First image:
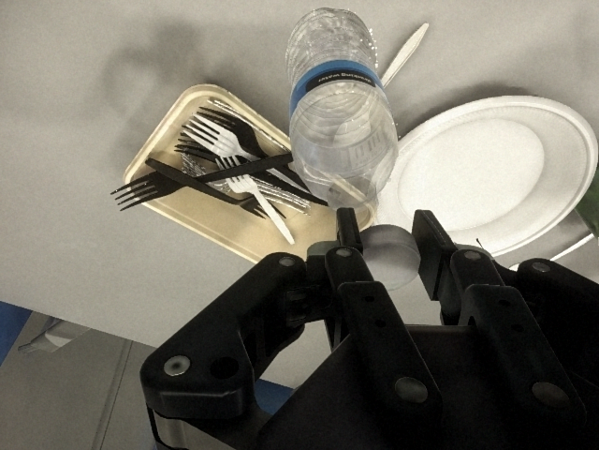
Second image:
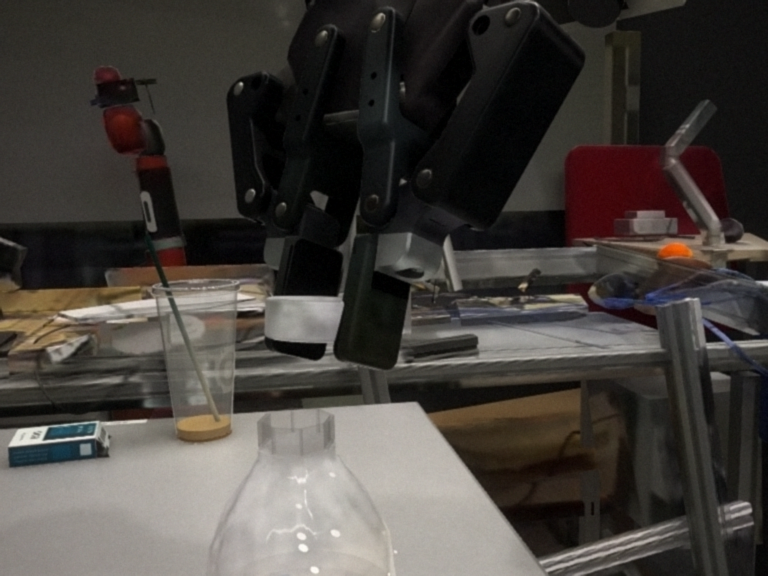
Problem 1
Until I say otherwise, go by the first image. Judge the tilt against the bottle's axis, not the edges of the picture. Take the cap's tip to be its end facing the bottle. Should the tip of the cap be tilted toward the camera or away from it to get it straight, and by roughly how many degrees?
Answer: Toward the camera, 6°
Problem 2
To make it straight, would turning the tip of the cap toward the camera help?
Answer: Yes
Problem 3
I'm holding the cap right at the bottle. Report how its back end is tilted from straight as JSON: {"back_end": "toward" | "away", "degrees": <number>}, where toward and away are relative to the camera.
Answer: {"back_end": "toward", "degrees": 6}
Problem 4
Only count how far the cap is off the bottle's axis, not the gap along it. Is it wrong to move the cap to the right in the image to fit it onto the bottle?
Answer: Yes
